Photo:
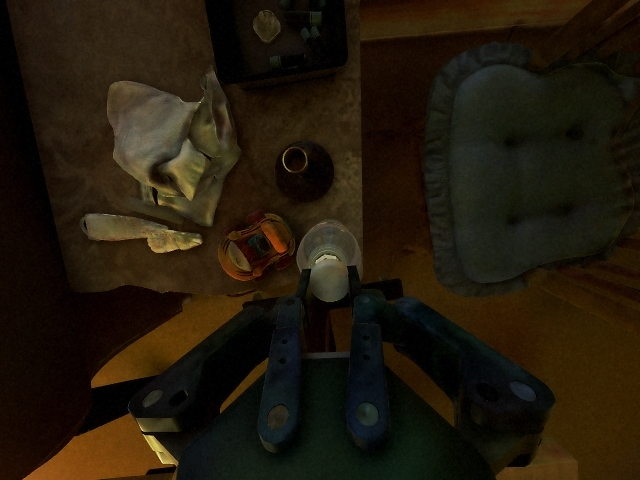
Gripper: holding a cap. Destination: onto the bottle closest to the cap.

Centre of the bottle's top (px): [327, 270]
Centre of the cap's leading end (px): [330, 277]
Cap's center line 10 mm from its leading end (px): [329, 283]
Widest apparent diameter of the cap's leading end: 40 px
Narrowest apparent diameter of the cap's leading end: 37 px
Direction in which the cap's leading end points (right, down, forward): [0.05, -0.23, 0.97]
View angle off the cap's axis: 23°
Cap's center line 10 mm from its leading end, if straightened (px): [329, 282]
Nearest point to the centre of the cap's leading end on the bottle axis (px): [327, 276]
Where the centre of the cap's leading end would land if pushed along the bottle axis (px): [330, 270]

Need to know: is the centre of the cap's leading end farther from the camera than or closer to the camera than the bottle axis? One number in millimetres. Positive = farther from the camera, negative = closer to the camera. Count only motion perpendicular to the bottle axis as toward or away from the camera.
0
